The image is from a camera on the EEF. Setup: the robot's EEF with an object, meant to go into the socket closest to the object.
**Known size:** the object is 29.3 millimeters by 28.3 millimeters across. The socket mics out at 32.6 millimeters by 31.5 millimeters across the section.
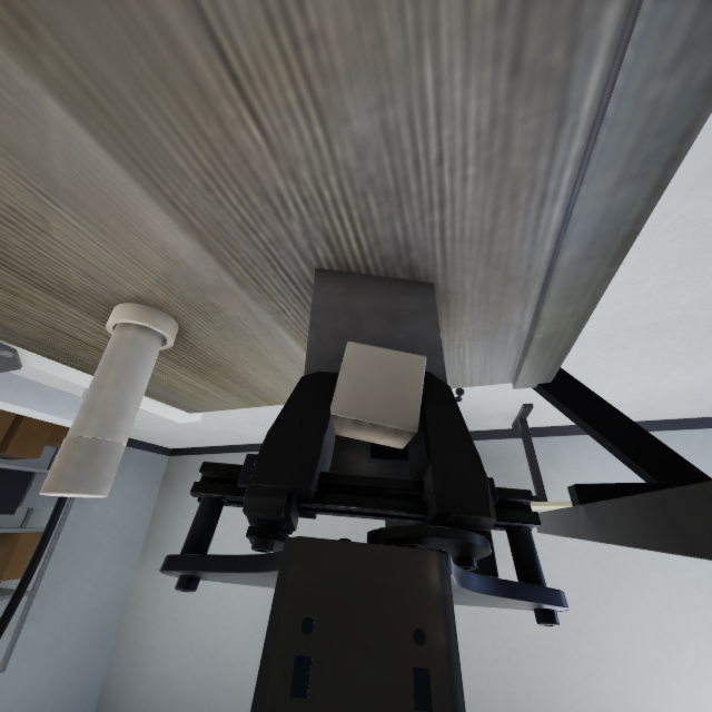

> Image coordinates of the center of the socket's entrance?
(405,424)

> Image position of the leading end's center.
(373,409)

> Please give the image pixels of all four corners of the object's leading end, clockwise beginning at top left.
(347,372), (411,385), (402,449), (332,434)

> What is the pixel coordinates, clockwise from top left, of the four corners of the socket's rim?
(370,389), (435,394), (443,462), (370,458)

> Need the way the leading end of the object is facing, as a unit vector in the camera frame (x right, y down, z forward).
[-0.03, 0.44, 0.90]

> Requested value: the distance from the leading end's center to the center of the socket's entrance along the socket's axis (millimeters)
8.5 mm

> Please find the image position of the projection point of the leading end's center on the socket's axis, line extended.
(411,418)

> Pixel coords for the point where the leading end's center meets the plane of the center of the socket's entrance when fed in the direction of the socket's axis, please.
(369,415)

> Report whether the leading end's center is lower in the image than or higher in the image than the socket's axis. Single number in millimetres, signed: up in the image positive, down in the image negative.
3.5

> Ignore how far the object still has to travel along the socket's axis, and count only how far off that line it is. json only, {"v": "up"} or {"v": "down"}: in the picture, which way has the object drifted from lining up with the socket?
{"v": "up"}

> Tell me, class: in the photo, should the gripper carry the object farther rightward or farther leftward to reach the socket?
It should carry it farther rightward.

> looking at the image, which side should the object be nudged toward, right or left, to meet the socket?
right

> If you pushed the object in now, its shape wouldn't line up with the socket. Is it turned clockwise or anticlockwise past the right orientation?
It's turned clockwise past it.

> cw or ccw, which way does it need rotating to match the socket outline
ccw

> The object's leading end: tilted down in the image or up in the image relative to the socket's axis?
Up

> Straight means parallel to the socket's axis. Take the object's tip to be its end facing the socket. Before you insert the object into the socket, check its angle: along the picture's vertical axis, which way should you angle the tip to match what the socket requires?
Down

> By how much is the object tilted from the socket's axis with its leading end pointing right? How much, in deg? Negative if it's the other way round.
7

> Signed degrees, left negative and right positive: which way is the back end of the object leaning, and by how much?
-7°
